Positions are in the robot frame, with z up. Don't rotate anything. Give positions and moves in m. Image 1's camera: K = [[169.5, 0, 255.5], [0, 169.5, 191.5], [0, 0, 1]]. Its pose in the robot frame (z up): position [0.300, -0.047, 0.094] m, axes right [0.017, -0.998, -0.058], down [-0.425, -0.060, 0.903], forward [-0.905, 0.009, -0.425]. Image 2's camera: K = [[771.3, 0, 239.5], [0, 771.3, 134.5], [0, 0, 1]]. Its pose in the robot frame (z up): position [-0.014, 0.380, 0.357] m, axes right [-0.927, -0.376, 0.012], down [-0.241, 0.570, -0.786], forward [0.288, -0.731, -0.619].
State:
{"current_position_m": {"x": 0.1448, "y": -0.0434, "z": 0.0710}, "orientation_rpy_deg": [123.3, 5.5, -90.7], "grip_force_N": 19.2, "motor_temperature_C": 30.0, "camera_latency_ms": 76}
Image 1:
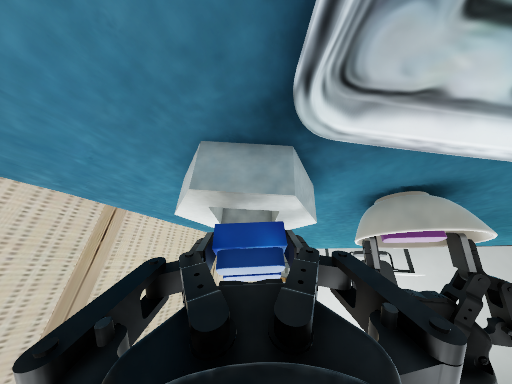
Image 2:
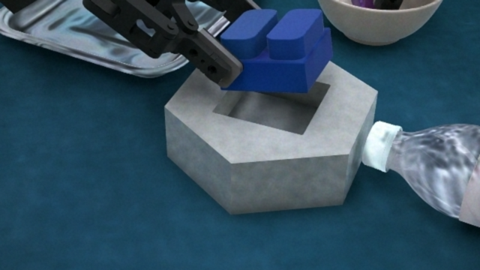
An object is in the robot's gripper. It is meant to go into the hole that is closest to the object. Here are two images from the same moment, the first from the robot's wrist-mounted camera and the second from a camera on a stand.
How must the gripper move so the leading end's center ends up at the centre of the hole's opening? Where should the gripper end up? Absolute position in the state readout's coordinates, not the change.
{"x": 0.1456, "y": -0.0370, "z": 0.0541}

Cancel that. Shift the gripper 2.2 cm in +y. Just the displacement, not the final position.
{"x": 0.0000, "y": 0.0220, "z": 0.0000}
